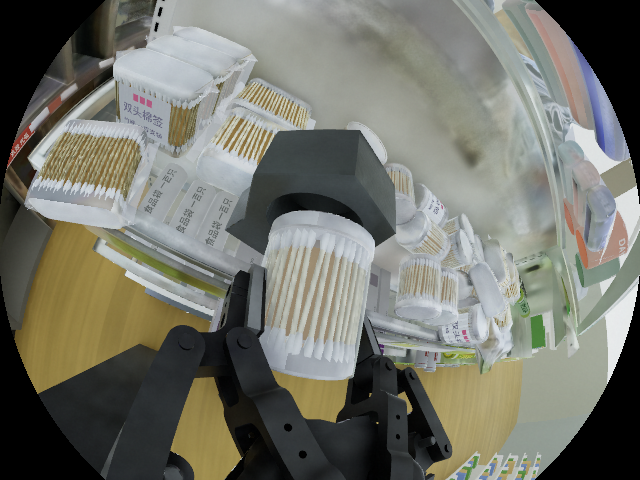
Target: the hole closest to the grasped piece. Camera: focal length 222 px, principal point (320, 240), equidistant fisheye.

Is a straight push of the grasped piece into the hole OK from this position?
Not yet. Tilt the grasped piece's back end 5° toward the camera, pivoting on its leading end. Move the grasped piece 6.7 mm left and 2.9 mm away from the camera. Then slide it straight in.
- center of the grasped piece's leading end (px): (322, 239)
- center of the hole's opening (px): (313, 227)
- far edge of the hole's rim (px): (309, 249)
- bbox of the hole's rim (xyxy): [266, 192, 363, 251]
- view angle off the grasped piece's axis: 65°
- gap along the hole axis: 8.6 mm
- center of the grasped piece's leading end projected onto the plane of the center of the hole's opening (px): (325, 226)
